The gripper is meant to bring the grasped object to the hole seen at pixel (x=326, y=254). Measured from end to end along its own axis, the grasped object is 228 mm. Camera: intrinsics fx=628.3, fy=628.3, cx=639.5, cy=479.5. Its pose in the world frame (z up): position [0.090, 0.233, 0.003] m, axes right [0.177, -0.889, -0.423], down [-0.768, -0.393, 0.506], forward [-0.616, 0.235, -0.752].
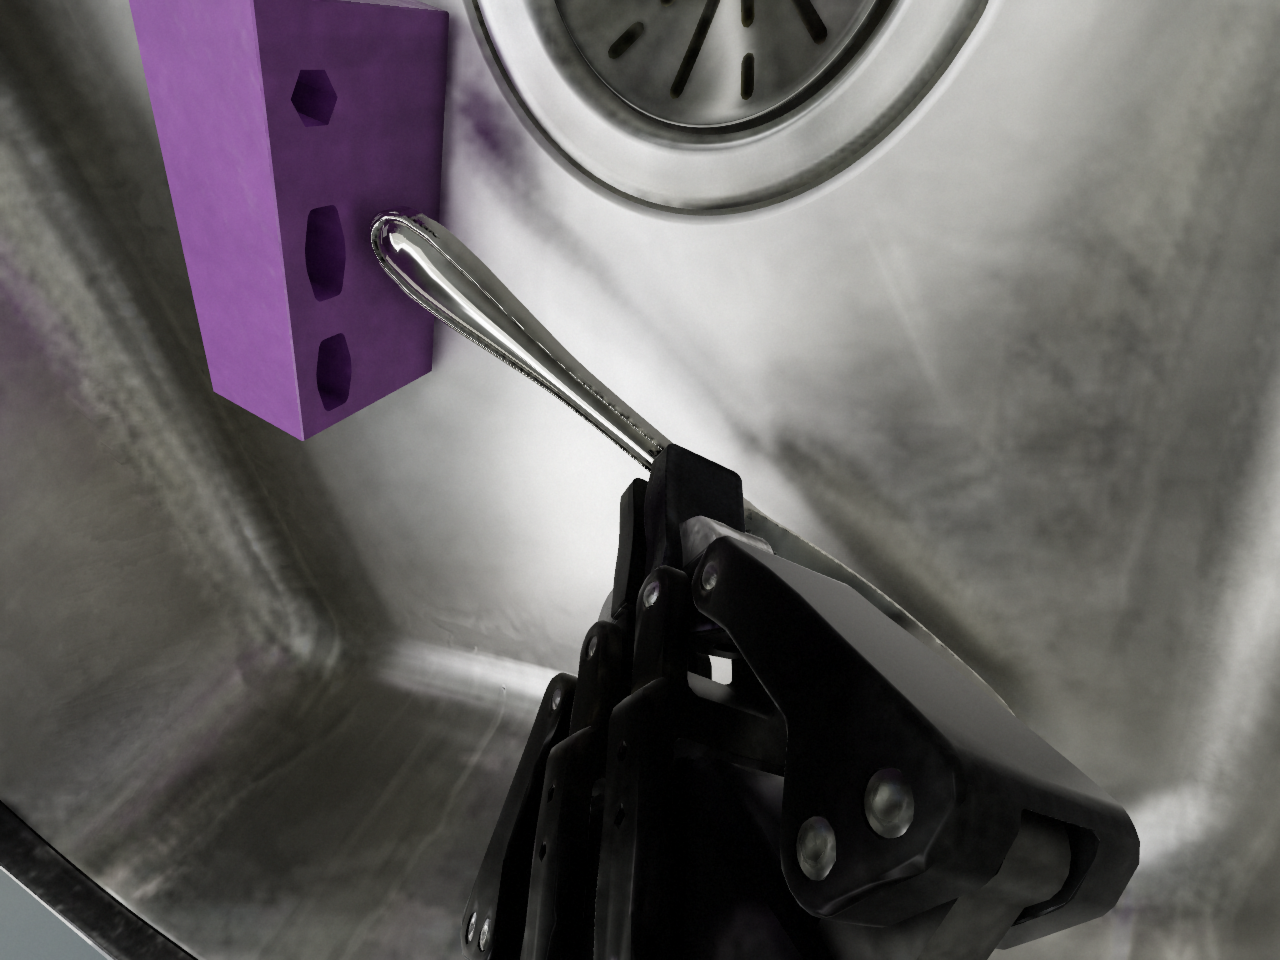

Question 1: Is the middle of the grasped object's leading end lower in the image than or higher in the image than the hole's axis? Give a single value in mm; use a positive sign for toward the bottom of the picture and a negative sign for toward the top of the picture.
-12.4
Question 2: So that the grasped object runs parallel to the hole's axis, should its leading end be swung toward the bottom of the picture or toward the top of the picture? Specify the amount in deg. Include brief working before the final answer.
Leading end at (376, 221)
50 mm back along its center line: (534, 352)
If it were straight, that would be at (547, 300)
The difference has a component of 52.1 px toward the bottom of the picture
At about 4.17 px/mm, that's 52.1 / 4.17 = 12.5 mm
Its tail end leans asin(12.5 / 50) = 14° that way, so its leading end points toward the top of the picture
Final answer: 14° down
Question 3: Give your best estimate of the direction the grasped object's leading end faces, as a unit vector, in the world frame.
[0.39, 0.92, 0.06]
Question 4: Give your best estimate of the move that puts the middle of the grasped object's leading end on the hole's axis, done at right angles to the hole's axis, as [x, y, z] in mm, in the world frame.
[-6.5, 0.5, 13.2]
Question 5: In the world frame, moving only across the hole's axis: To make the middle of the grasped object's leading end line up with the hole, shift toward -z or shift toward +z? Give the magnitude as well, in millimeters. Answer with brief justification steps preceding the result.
Move toward the bottom of the picture ≈ 12.4 mm, along [-0.85, 0.06, 0.52]
Move away from the viewer ≈ -7.9 mm, along [-0.52, 0.04, -0.86]
z: 12.4 × 0.52 + -7.9 × -0.86 = 13.2 mm
Final answer: 13.2 mm +z
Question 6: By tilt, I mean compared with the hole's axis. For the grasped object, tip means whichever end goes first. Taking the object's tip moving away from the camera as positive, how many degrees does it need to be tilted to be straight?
13°
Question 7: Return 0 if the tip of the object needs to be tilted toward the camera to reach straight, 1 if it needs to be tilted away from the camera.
1
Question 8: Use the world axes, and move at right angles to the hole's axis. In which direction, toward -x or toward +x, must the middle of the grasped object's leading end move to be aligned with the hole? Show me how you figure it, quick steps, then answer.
Move toward the bottom of the picture ≈ 12.4 mm, along [-0.85, 0.06, 0.52]
Move away from the viewer ≈ -7.9 mm, along [-0.52, 0.04, -0.86]
x: 12.4 × -0.85 + -7.9 × -0.52 = -6.4 mm
Final answer: -x
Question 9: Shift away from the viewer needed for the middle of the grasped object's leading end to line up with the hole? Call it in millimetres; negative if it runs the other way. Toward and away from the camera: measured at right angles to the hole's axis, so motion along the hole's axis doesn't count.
-7.9
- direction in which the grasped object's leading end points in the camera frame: [-0.77, -0.63, -0.07]
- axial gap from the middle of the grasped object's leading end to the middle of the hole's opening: 3.0 mm
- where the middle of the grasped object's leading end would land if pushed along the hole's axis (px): (366, 217)
